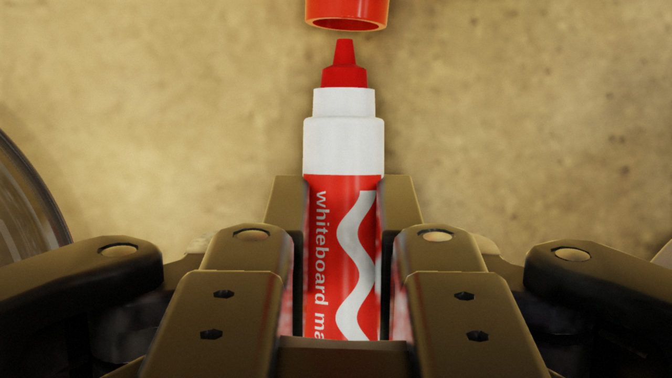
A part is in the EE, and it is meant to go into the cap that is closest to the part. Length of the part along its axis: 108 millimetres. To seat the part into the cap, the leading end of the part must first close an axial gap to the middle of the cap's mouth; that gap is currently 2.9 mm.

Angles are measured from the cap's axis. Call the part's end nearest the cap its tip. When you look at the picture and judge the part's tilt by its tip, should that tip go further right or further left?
The tip should go further right.
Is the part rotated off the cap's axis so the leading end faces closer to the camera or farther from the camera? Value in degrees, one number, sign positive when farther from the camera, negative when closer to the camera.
0
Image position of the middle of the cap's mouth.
[345, 24]
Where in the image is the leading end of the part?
[344, 39]
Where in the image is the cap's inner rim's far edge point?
[345, 30]
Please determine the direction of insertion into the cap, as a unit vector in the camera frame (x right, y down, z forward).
[0.07, -1.00, -0.05]
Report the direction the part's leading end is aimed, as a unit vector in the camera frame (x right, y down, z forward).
[0.01, -1.00, -0.05]
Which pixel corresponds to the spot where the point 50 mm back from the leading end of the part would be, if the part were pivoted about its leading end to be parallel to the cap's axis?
[328, 285]
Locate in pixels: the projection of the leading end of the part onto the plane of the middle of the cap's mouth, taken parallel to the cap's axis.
[345, 25]
